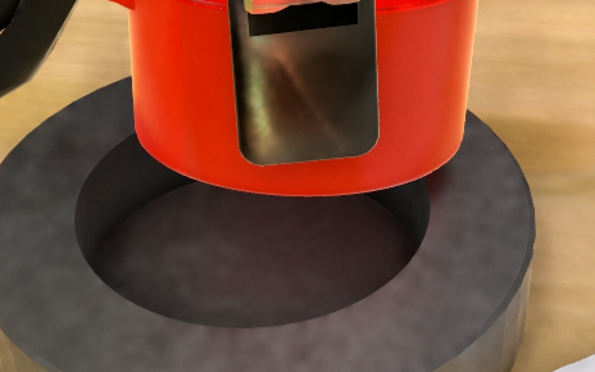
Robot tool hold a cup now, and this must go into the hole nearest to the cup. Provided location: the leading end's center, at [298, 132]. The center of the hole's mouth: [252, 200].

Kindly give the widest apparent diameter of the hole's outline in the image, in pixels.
355 px

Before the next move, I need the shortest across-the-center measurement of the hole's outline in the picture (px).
227 px

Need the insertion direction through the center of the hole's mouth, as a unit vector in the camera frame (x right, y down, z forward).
[0.03, 0.82, 0.57]

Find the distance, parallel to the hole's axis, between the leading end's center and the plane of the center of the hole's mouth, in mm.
8.6 mm

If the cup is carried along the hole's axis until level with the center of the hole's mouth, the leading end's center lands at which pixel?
[299, 169]

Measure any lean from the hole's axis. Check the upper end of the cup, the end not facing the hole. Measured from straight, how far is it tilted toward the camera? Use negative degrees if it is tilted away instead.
-14°

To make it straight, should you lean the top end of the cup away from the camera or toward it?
toward

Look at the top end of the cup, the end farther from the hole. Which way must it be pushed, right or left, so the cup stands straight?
Left

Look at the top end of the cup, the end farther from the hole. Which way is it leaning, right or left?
Right

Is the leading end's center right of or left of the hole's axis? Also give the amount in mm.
right, 9.0 mm

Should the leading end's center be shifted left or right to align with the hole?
left

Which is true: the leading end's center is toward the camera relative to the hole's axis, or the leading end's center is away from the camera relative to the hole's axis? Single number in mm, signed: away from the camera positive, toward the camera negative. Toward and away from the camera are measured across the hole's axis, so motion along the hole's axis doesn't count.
+8.6
